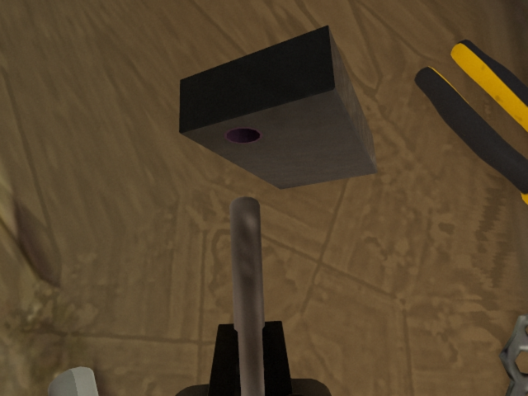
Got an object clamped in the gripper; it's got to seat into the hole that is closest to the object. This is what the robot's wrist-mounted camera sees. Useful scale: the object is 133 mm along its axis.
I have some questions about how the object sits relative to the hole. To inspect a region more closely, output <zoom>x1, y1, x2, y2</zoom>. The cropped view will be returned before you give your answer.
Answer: <zoom>130, 30, 350, 250</zoom>
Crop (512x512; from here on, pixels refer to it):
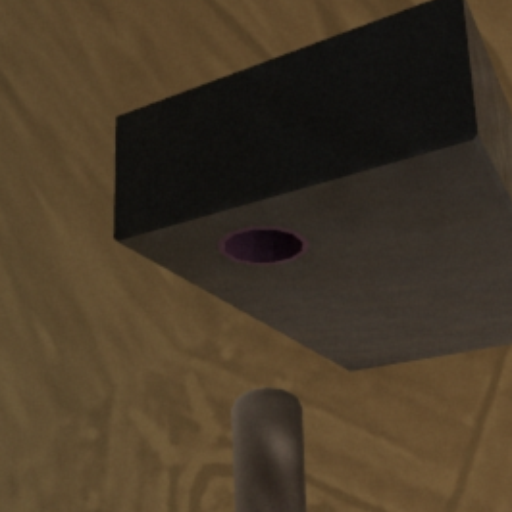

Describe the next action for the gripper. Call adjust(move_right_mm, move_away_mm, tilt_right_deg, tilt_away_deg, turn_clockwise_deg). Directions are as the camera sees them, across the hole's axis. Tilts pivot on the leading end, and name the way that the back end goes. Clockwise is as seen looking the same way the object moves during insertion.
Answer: adjust(0.5, 2.4, -1, -12, 0)

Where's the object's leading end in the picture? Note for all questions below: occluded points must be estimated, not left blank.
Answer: [265, 387]

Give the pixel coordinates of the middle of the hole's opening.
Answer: [263, 246]

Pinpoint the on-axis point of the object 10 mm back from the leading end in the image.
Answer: [268, 446]

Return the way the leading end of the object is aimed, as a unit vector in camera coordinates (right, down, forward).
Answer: [-0.05, -1.00, 0.03]

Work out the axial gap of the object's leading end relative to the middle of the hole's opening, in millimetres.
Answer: 27.0

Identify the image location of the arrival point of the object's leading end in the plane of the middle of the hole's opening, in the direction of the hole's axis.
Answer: [260, 241]
